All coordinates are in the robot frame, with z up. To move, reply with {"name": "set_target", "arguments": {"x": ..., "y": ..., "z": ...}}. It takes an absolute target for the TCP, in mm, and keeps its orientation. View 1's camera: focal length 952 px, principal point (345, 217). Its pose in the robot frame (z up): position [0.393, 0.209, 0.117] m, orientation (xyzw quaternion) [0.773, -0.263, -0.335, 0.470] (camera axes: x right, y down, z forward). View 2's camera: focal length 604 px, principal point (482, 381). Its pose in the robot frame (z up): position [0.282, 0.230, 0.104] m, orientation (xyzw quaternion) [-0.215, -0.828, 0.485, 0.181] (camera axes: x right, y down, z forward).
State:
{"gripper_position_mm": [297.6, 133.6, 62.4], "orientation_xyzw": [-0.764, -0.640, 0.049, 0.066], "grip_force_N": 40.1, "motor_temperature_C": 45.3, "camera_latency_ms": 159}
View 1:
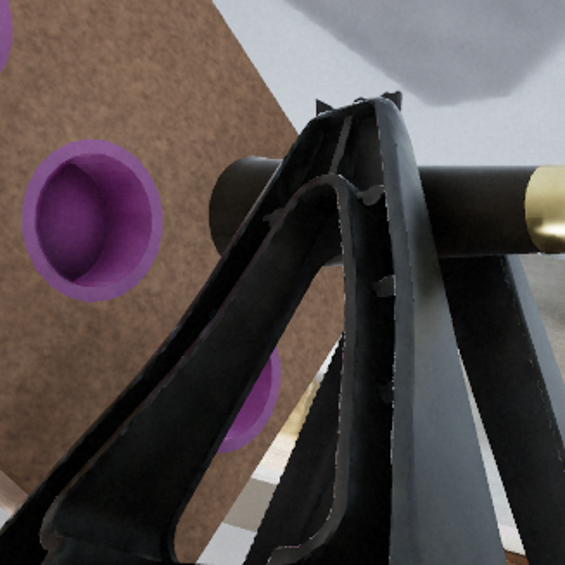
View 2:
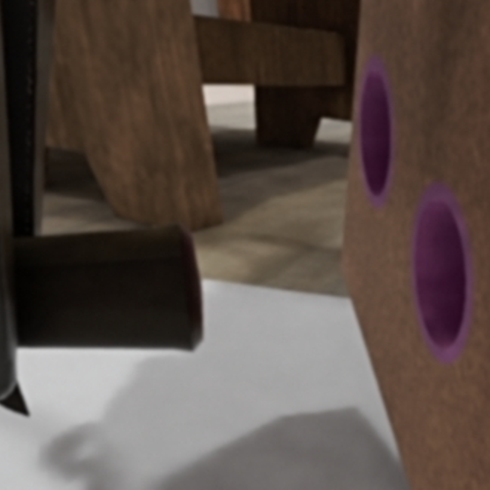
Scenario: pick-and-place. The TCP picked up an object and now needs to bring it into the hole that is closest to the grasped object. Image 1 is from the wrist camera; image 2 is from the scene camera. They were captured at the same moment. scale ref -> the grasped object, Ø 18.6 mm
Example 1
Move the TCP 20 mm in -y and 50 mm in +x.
{"name": "set_target", "arguments": {"x": 347.6, "y": 113.6, "z": 62.4}}

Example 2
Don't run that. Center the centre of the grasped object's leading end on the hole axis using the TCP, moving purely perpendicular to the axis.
{"name": "set_target", "arguments": {"x": 298.2, "y": 137.7, "z": 64.1}}

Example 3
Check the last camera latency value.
159 ms
